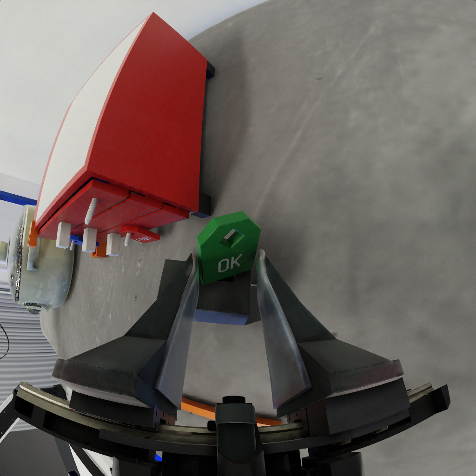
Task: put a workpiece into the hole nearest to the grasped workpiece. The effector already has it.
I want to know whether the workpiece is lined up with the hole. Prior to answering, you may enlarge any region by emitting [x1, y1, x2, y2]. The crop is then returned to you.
[160, 170, 310, 320]
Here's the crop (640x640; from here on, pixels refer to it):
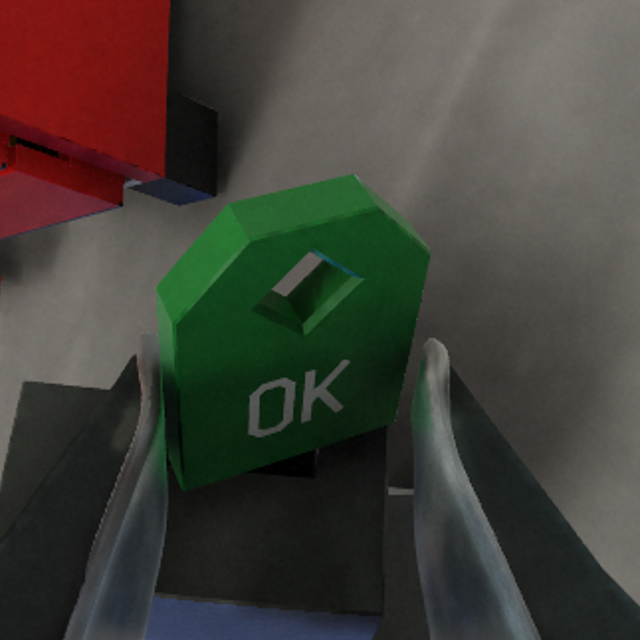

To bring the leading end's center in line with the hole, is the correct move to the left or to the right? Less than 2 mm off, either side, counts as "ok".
Left

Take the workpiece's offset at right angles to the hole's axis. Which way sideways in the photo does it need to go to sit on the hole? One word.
left

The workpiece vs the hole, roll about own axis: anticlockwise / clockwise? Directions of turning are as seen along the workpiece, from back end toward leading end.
Anticlockwise

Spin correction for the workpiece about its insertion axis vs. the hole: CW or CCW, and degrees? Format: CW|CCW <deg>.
CW 28

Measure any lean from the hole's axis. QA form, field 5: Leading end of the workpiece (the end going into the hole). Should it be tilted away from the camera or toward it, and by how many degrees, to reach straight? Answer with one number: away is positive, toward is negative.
11°

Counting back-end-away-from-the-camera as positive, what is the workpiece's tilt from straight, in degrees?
11 degrees

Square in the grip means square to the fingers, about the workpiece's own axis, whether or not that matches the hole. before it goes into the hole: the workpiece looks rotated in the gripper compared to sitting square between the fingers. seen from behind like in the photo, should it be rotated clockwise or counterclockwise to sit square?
clockwise

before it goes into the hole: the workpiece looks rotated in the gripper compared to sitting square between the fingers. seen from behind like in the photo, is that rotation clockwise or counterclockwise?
counterclockwise

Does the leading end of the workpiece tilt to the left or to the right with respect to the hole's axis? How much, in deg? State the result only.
1° left

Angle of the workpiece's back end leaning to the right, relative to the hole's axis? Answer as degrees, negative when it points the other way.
1

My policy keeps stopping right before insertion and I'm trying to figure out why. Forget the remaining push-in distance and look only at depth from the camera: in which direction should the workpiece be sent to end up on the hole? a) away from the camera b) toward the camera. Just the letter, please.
a

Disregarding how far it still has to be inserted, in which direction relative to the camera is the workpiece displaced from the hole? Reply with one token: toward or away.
toward
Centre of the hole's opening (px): (203, 444)
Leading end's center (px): (284, 440)
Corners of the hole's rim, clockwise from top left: (95, 409), (319, 431), (316, 478), (87, 456)
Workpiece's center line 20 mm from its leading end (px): (292, 337)
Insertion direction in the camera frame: [-0.08, 0.55, 0.83]
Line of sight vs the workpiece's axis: 36°
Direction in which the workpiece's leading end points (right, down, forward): [-0.08, 0.70, 0.71]
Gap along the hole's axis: 5 mm
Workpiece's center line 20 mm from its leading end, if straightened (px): (290, 365)
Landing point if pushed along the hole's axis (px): (282, 456)
